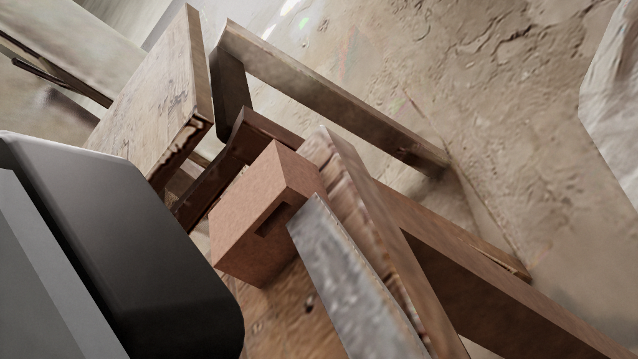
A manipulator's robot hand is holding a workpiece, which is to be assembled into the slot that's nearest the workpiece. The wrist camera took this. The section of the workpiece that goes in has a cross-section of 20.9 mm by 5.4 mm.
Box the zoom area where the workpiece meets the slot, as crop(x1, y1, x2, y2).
crop(180, 139, 400, 359)
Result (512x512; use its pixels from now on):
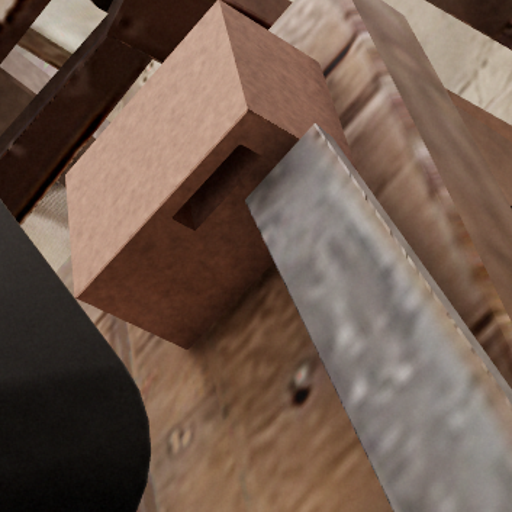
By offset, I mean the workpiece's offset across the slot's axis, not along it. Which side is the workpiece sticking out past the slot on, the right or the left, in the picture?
right
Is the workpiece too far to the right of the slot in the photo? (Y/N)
Y
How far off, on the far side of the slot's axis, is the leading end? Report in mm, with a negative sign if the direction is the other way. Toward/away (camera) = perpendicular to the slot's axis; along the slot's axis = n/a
-3.2
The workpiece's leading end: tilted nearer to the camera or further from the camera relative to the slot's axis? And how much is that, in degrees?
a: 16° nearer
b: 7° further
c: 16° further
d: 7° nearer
b
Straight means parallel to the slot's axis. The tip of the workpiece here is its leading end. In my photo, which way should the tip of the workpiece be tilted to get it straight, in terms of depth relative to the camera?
Toward the camera
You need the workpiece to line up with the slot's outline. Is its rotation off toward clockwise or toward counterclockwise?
It's off toward clockwise.
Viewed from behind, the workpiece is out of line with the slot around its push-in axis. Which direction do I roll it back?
Counterclockwise
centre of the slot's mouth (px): (217, 188)
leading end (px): (288, 165)
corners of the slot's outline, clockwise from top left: (239, 143), (263, 157), (195, 230), (170, 218)
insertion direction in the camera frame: [-0.19, -0.56, 0.81]
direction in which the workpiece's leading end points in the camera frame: [-0.29, -0.43, 0.85]
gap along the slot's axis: 2.6 mm
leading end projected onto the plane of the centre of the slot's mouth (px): (286, 157)
